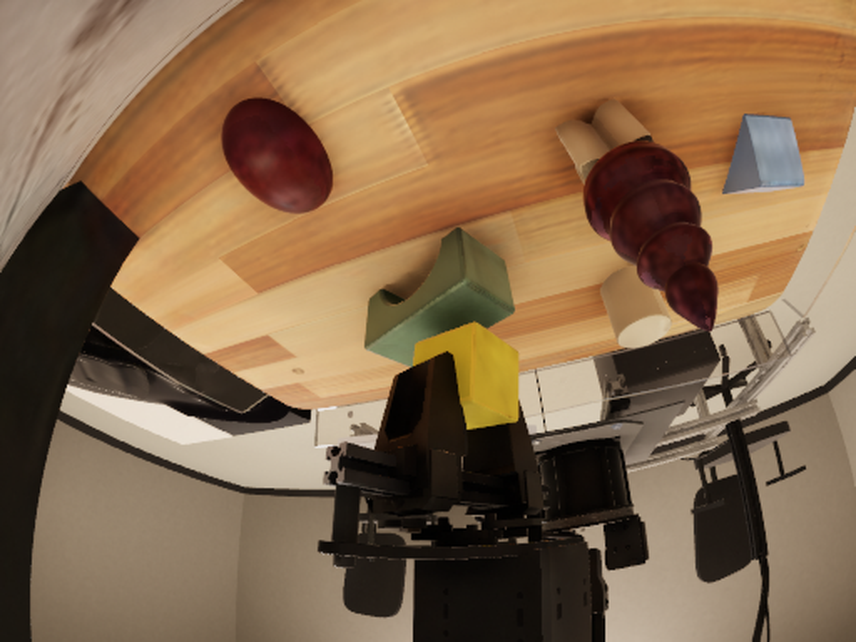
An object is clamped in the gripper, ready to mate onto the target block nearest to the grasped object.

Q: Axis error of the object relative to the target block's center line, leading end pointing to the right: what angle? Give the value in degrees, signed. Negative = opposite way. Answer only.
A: 7
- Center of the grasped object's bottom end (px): (467, 346)
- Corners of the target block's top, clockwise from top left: (362, 350), (464, 279), (517, 313), (414, 370)
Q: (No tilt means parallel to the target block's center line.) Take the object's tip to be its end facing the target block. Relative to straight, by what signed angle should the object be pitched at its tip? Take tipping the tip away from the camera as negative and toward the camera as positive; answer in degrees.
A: -4°
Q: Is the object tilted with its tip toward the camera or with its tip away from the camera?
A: It's tilted 4° with its tip toward the camera.
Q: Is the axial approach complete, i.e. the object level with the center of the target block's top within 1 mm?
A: No
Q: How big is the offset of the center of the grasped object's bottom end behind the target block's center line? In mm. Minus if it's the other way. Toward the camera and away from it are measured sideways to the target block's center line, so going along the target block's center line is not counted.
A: -3
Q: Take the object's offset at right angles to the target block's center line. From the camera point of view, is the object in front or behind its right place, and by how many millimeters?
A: In front, 3 mm
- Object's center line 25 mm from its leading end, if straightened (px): (472, 406)
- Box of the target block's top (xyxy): [362, 279, 517, 370]
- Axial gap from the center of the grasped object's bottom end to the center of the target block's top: 9 mm
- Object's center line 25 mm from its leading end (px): (464, 408)
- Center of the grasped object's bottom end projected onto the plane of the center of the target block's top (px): (466, 327)
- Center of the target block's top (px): (435, 333)
